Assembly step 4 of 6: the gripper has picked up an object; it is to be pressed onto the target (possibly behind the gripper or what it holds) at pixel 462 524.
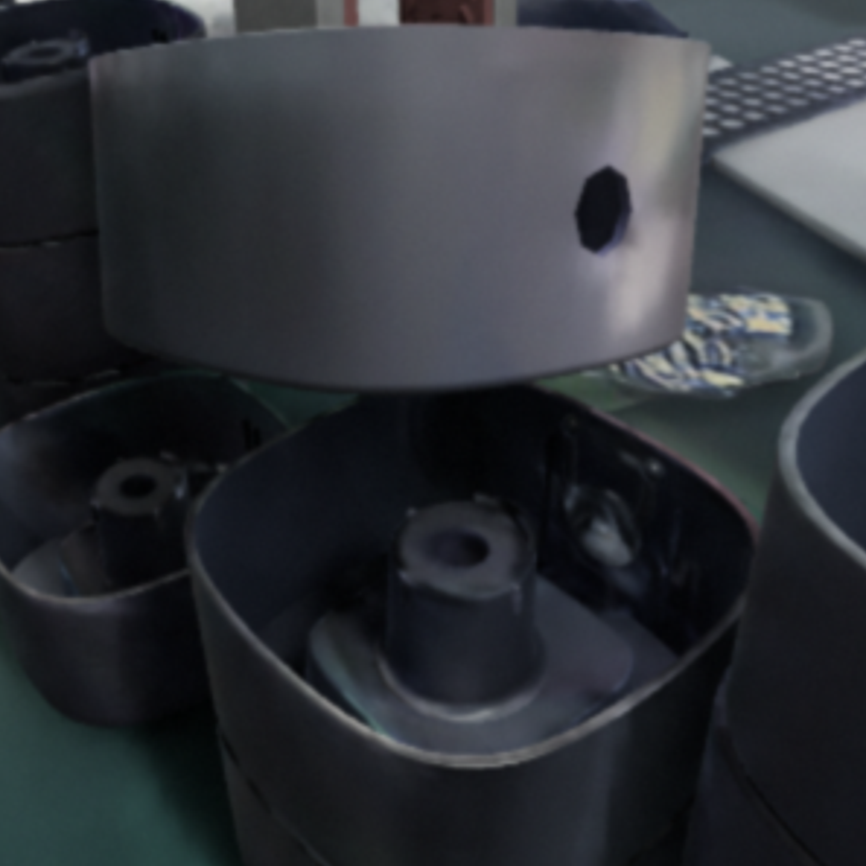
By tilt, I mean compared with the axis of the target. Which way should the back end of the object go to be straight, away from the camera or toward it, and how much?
Toward the camera, 20.8 degrees.

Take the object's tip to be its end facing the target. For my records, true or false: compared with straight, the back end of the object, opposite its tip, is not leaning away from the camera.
False

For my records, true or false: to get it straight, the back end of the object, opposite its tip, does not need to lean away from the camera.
True

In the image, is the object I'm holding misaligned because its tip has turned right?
No

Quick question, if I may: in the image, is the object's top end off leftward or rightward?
It is off 1.5° rightward.

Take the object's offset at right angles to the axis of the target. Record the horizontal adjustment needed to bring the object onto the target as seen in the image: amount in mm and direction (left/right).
13 mm right

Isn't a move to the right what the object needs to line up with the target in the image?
Yes

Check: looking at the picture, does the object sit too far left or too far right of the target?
Too far left

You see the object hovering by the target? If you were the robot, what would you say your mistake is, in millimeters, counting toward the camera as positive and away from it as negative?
-15 mm

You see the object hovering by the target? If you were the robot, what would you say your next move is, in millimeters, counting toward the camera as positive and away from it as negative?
+15 mm

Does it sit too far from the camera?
Yes.
